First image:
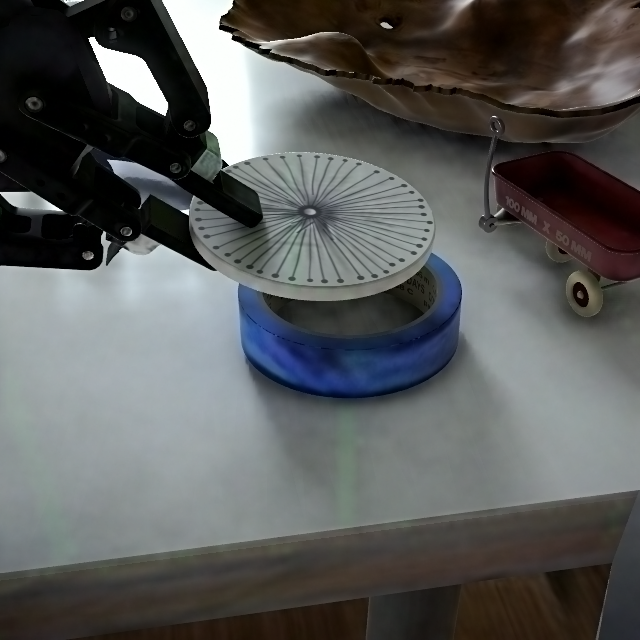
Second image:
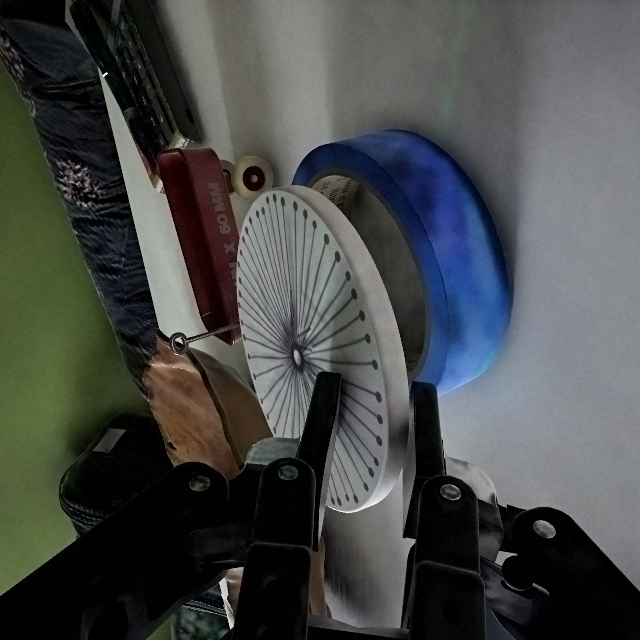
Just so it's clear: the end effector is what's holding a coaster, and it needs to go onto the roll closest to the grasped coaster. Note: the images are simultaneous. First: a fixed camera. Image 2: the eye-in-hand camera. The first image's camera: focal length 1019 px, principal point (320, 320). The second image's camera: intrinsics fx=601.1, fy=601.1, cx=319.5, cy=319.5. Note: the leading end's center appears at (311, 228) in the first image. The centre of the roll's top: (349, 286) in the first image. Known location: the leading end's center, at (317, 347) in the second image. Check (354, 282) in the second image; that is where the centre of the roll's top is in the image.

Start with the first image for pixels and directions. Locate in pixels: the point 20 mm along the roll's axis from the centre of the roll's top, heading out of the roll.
(349, 245)

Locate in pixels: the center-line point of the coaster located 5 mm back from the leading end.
(312, 218)

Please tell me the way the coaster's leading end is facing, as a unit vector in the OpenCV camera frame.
[-0.07, 0.78, 0.62]

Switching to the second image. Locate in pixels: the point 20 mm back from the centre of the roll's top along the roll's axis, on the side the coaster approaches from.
(305, 300)

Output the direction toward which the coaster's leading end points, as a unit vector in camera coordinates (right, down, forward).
[0.88, -0.21, 0.43]

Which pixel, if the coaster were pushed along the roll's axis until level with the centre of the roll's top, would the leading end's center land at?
(379, 321)

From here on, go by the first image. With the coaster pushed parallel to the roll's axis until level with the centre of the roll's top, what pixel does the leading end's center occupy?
(312, 279)

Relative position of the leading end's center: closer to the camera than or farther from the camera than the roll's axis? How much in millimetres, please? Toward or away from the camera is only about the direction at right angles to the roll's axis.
Farther, 6 mm

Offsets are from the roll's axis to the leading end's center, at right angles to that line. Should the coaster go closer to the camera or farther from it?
Closer

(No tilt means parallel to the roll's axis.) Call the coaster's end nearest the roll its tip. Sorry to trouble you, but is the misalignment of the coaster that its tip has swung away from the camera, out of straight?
Yes

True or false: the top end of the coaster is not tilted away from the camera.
True

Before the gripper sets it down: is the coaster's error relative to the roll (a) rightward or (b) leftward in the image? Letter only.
b

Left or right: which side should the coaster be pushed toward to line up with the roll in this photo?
right

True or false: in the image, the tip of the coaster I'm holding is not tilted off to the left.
False
